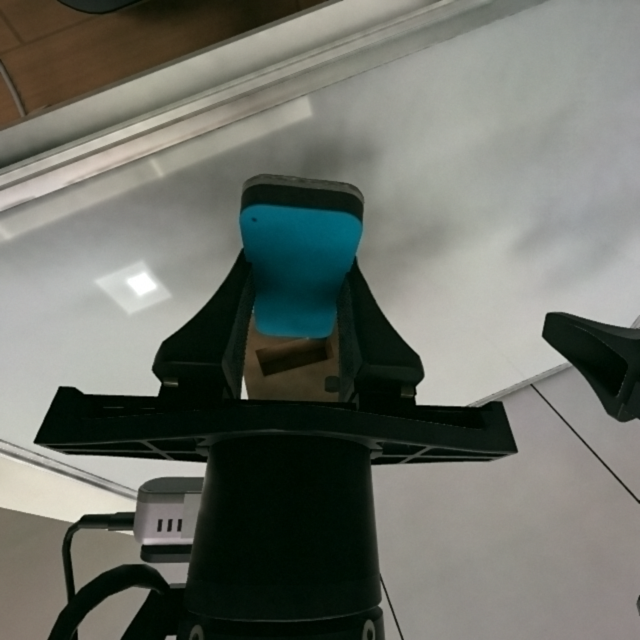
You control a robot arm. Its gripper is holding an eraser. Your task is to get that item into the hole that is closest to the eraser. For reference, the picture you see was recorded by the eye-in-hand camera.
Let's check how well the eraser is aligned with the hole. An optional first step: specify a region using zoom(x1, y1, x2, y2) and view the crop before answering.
zoom(140, 140, 400, 400)
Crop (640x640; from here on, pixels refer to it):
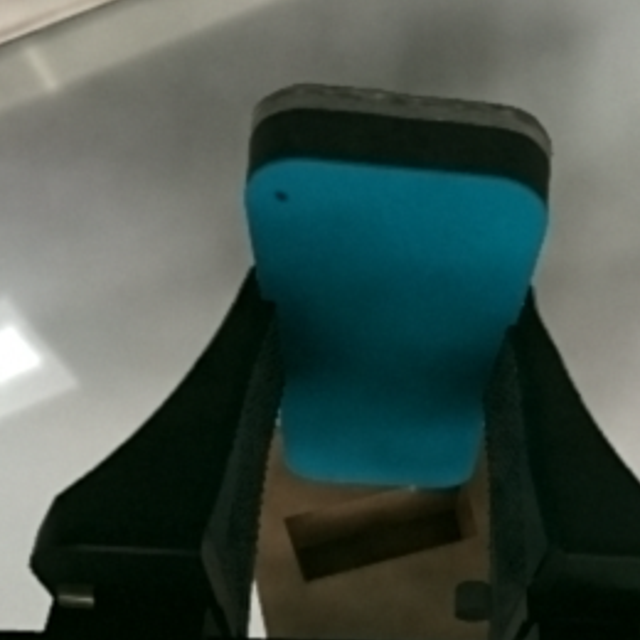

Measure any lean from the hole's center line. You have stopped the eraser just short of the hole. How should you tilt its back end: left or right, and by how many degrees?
Left, 2°

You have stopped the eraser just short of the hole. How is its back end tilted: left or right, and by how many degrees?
Right, 2°

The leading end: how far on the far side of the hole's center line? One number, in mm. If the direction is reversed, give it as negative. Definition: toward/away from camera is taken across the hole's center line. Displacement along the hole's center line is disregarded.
12.2

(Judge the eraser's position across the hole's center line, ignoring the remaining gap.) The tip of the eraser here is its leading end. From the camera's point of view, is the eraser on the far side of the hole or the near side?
The far side

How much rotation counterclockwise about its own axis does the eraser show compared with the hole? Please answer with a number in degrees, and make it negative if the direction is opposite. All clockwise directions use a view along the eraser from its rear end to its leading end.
-18

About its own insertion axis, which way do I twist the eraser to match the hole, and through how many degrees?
Counterclockwise, through 18 degrees.

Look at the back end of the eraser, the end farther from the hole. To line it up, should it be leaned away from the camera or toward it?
Toward it

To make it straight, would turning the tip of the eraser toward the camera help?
No
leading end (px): x=380, y=457
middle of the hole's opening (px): x=383, y=526
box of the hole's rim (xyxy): [283, 474, 477, 578]
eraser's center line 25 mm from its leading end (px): x=383, y=411
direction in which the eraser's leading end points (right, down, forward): [-0.10, 0.48, 0.87]
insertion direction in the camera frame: [-0.08, 0.46, 0.89]
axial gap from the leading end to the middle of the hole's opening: 20.9 mm
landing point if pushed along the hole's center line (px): x=380, y=488
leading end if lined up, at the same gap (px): x=384, y=498
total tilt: 2°
